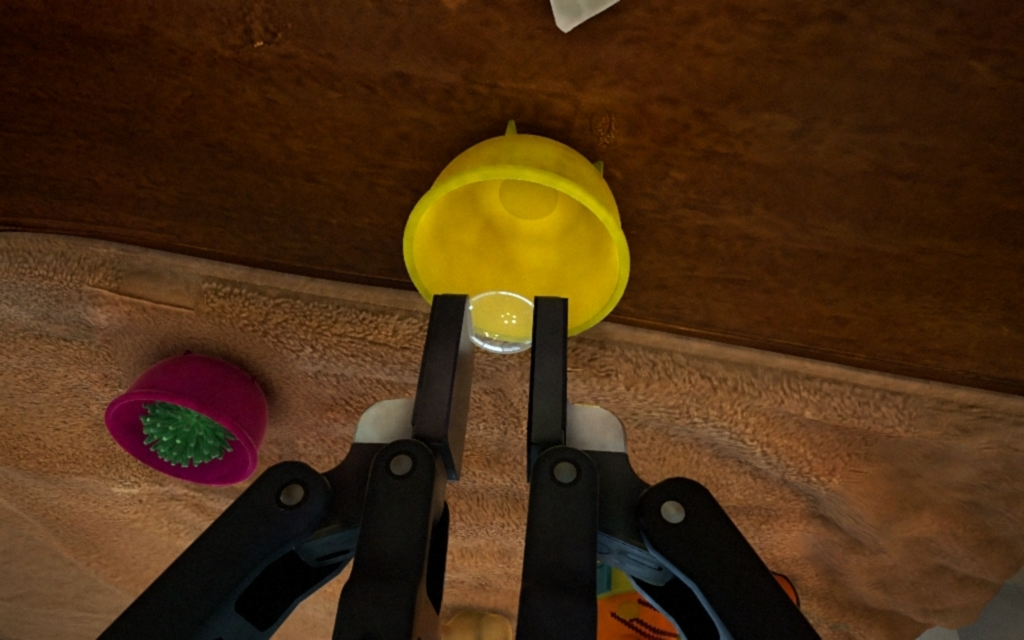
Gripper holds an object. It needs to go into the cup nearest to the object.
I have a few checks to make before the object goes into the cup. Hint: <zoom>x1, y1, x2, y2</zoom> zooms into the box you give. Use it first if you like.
<zoom>290, 20, 720, 450</zoom>
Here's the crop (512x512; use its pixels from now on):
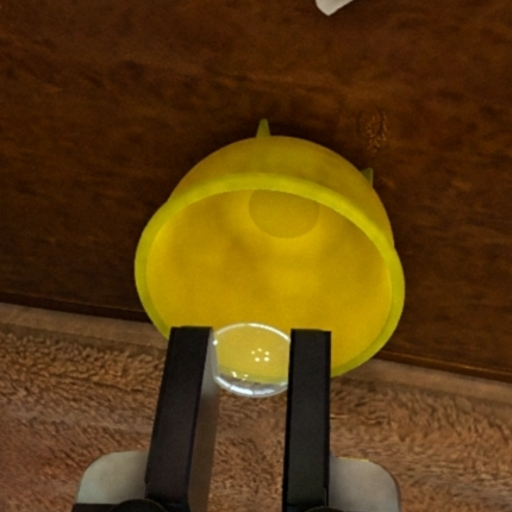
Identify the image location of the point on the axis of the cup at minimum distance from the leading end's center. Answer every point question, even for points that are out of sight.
(252, 365)
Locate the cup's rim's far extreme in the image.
(250, 376)
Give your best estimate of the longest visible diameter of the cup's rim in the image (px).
249
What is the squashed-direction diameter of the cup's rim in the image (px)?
185
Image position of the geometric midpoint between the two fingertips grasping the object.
(254, 360)
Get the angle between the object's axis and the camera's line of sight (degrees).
50
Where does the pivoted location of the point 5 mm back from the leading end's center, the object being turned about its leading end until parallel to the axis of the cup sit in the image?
(250, 367)
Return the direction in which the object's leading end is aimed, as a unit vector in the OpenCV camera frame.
[0.06, -0.77, 0.64]
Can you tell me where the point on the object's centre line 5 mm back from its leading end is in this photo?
(251, 368)
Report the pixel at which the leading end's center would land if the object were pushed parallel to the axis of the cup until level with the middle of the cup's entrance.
(267, 278)
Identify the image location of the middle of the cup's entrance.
(266, 295)
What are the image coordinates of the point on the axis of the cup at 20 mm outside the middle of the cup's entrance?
(253, 360)
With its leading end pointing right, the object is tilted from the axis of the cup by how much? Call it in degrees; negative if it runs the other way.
-4
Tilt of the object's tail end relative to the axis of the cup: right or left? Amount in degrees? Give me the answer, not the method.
4 degrees right
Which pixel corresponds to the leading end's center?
(253, 349)
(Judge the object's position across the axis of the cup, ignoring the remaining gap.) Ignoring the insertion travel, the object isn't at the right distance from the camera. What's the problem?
It's too close to the camera.
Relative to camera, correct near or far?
Far
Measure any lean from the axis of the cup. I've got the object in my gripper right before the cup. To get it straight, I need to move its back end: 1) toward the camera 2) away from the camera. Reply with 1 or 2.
1
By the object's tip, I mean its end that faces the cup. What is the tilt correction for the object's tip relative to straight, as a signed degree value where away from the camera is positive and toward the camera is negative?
+3°
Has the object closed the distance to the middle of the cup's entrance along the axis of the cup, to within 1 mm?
No
